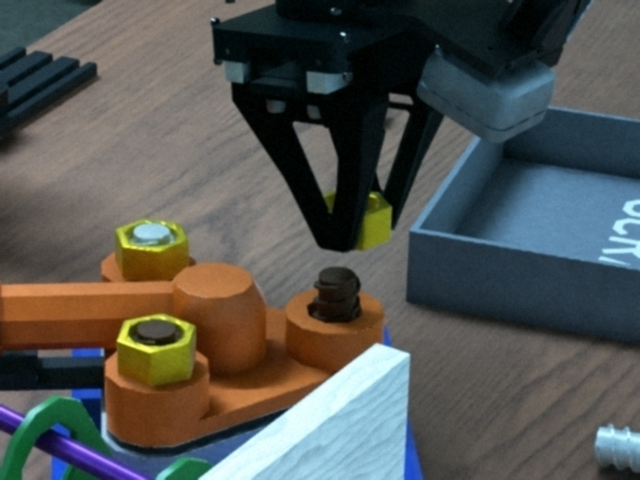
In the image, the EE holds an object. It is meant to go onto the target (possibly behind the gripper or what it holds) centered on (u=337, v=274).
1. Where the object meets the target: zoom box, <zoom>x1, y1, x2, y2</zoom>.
<zoom>300, 200, 420, 320</zoom>
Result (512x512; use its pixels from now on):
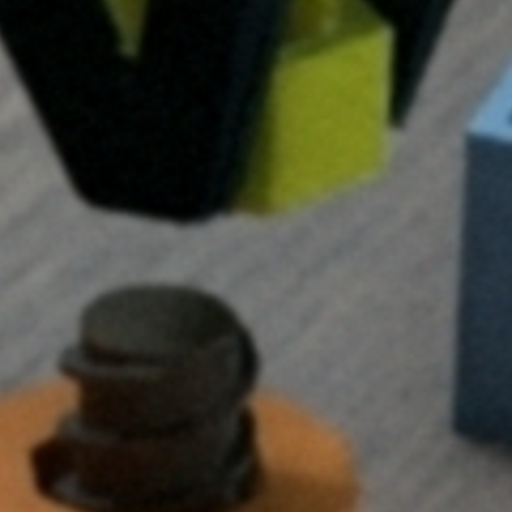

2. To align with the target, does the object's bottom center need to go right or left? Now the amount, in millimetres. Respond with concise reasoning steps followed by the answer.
Bottom at (217, 157), target at (160, 318)
Gap along the axis ≈ 16.5 mm
Pushed straight on, it lands at (212, 305)
Its miss has a component of 51.1 px right
Scale that way ≈ 10.01 px/mm
Offset = 51.1 / 10.01 = 5.1 mm
Answer: Left, 5.1 mm

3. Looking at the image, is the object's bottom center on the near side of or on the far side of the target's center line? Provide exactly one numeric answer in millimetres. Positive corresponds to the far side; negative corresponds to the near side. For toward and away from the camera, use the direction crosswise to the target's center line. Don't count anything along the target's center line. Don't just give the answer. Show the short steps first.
Bottom at (217, 157), target at (160, 318)
Gap along the axis ≈ 16.5 mm
Pushed straight on, it lands at (212, 305)
Its miss has a component of 14.9 px to the far side
Scale that way ≈ 4.56 px/mm
Offset = 14.9 / 4.56 = 3.3 mm
Answer: +3.3

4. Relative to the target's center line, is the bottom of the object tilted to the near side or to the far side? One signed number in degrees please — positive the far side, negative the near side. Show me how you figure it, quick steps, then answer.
Bottom at (217, 157)
10 mm back along its center line: (220, 63)
If it were straight, that would be at (220, 66)
The difference has a component of 3.5 px to the far side
At about 4.38 px/mm, that's 3.5 / 4.38 = 0.8 mm
Its back end leans asin(0.8 / 10) = 5° that way, so its bottom points to the near side
Answer: -5
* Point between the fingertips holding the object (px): (246, 161)
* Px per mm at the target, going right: 10.0
